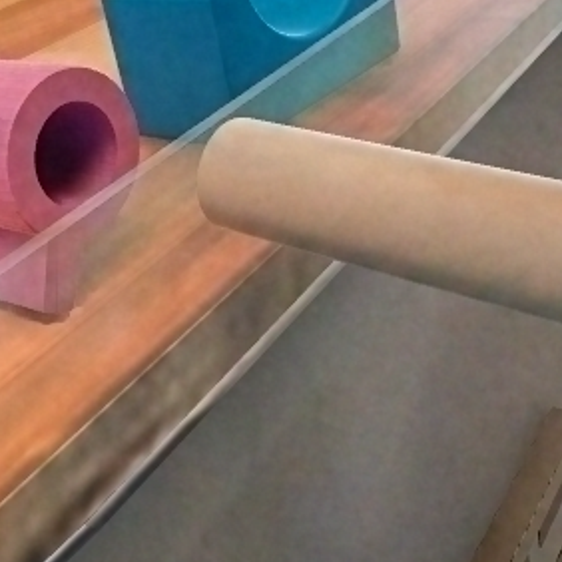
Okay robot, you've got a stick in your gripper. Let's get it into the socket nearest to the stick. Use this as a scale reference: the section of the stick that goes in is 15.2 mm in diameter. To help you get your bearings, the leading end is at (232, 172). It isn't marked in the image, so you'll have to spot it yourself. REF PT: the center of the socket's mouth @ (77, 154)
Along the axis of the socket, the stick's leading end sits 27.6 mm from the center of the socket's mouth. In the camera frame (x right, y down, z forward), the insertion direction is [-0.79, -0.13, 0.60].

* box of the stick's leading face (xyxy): [194, 116, 266, 227]
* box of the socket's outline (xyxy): [34, 100, 117, 208]
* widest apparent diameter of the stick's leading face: 113 px
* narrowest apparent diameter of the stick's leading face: 69 px
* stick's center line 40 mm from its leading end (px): (508, 239)
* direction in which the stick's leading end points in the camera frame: [-0.79, -0.20, 0.58]
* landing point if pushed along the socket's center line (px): (90, 152)

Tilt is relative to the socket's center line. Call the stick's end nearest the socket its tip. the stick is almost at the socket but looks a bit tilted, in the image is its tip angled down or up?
its tip is angled up.

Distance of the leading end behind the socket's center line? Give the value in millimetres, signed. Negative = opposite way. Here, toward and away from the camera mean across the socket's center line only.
2.5

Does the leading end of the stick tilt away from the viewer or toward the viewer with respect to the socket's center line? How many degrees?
toward, 1 degree
